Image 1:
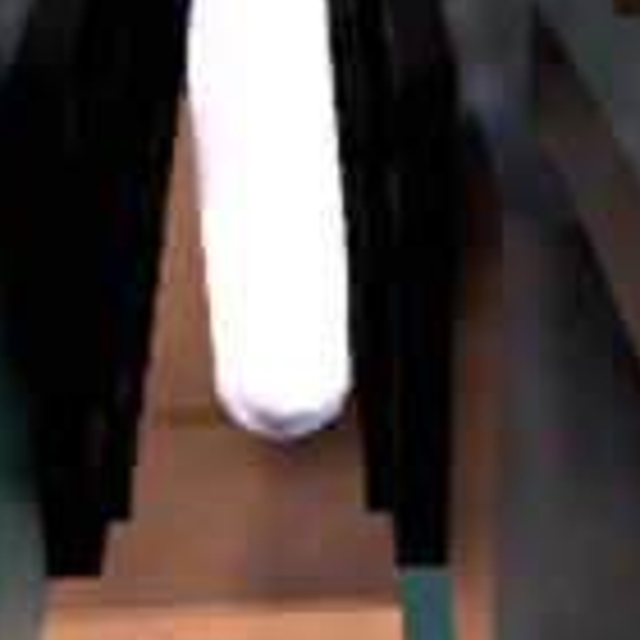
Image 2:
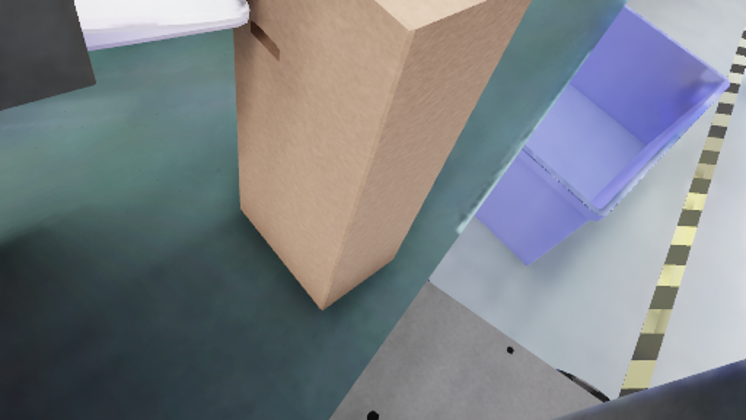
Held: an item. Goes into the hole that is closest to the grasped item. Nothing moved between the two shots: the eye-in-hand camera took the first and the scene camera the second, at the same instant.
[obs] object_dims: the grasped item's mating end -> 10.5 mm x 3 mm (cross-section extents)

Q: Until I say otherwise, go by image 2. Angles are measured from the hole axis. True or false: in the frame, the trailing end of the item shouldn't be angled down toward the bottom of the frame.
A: False

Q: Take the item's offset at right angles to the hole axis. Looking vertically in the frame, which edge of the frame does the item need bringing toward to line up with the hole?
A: The bottom edge

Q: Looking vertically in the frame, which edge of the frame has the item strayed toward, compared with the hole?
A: The top edge

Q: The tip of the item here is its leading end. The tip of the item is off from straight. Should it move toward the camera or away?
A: toward

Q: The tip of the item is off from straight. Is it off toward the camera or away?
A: away
